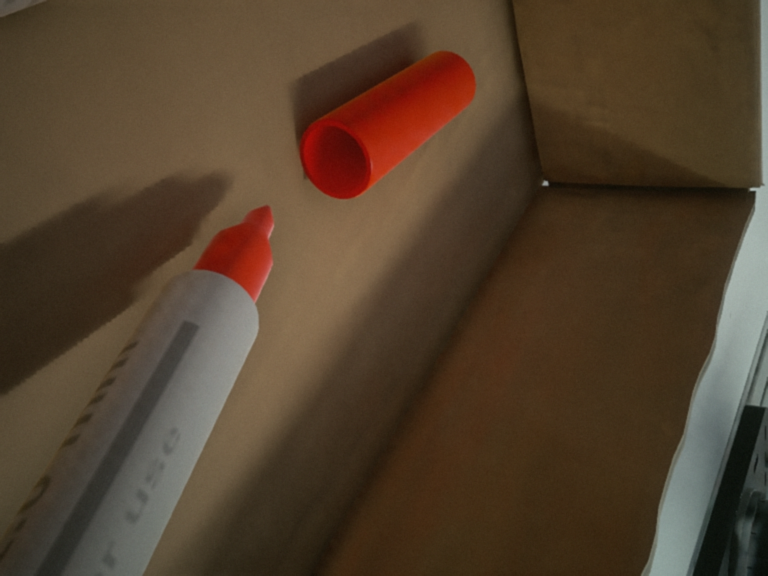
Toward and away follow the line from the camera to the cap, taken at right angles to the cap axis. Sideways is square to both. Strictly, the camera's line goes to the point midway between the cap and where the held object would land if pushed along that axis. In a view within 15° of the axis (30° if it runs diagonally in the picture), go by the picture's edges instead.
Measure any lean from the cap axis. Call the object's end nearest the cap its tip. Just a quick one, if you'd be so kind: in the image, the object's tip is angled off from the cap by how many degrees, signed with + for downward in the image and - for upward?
-15°
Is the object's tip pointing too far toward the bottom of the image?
No
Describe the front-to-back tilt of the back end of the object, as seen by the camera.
Leaning toward the camera
